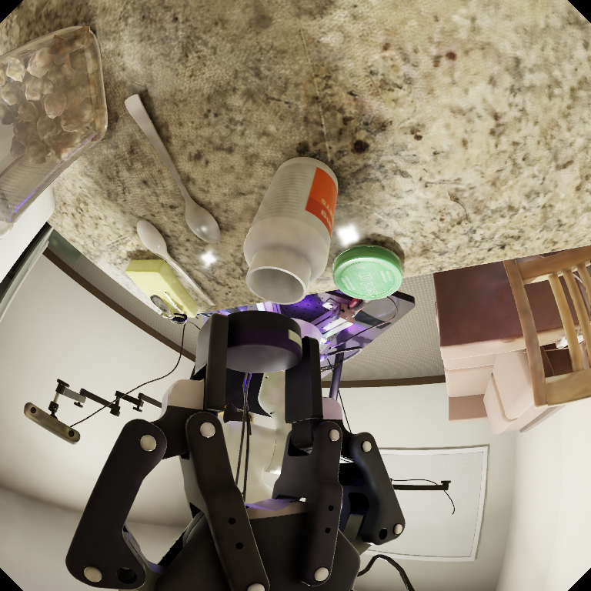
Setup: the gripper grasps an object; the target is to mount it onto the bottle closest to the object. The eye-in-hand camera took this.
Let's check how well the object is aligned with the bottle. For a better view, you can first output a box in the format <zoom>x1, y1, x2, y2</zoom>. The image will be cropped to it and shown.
<zoom>150, 200, 350, 400</zoom>
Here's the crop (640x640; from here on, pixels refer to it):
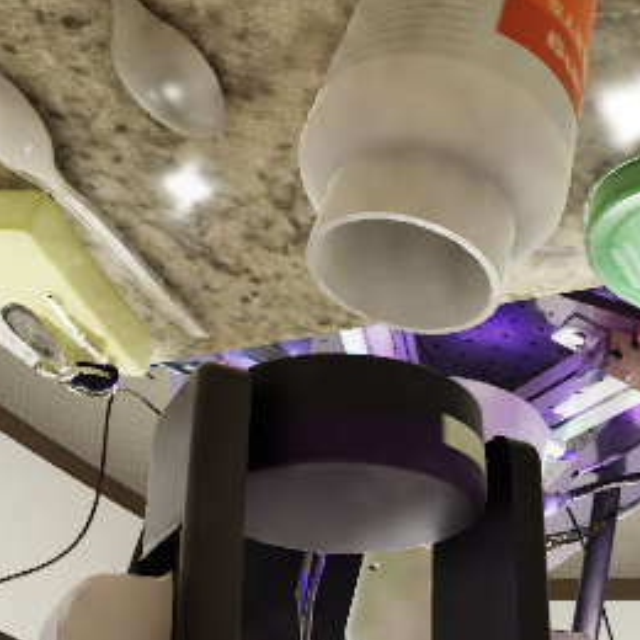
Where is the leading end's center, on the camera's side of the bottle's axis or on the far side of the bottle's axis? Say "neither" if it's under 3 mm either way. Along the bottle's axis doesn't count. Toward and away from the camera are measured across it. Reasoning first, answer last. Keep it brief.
Leading end at x=344, y=420, bottle at x=401, y=278
Gap along the axis ≈ 31.4 mm
Pushed straight on, it lands at x=393, y=249
Its miss has a component of 25.1 px towards the camera
Scale that way ≈ 3.44 px/mm
Offset = 25.1 / 3.44 = 7.3 mm
So: Camera's side
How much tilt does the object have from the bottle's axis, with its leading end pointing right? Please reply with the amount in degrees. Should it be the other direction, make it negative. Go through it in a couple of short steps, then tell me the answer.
Leading end at x=344, y=420
10 mm back along its center line: x=342, y=484
If it were straight, that would be at x=326, y=482
The difference has a component of 16.1 px right
At about 7.18 px/mm, that's 16.1 / 7.18 = 2.2 mm
Its tail end leans asin(2.2 / 10) = 13° that way, so its leading end points left
So: -13
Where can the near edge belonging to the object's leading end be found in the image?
x=360, y=351
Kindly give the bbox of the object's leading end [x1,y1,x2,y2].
[206, 350, 482, 473]
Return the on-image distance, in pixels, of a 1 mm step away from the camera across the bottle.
3.3
